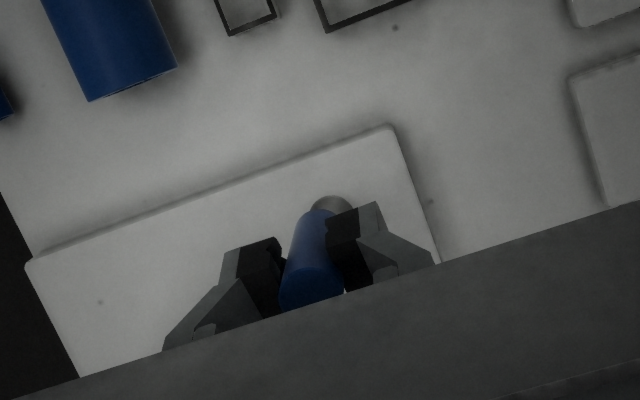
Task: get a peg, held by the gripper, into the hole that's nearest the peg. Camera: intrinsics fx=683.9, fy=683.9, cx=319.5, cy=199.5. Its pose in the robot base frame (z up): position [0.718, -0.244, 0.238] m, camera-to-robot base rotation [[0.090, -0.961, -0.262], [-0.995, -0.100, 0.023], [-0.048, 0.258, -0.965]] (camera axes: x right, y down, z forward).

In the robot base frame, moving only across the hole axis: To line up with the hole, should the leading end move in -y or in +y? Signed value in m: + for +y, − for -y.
-0.0032
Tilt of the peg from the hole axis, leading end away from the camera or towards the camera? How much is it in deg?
Towards, 1.5°
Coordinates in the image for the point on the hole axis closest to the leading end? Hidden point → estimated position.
x=328, y=249
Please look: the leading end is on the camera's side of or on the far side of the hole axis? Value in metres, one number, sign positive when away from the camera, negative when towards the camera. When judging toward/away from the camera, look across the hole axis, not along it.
-0.0050
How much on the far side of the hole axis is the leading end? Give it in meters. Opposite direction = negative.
-0.0050
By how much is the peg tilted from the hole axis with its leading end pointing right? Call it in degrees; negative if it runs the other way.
0.0
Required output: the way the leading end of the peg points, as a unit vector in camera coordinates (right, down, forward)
[0.05, -0.28, 0.96]
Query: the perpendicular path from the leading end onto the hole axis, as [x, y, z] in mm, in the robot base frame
[-5.1, -3.2, 0.0]
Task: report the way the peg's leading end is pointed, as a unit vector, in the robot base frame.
[0.03, 0.00, -1.00]
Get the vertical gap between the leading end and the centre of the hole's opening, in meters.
0.0350 m
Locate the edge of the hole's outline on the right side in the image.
x=354, y=220
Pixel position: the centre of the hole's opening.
x=332, y=217
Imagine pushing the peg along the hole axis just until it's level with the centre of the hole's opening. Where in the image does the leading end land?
x=324, y=203
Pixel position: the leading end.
x=320, y=232
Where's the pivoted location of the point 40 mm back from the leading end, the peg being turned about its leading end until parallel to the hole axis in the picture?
x=312, y=279
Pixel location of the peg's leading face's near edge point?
x=323, y=208
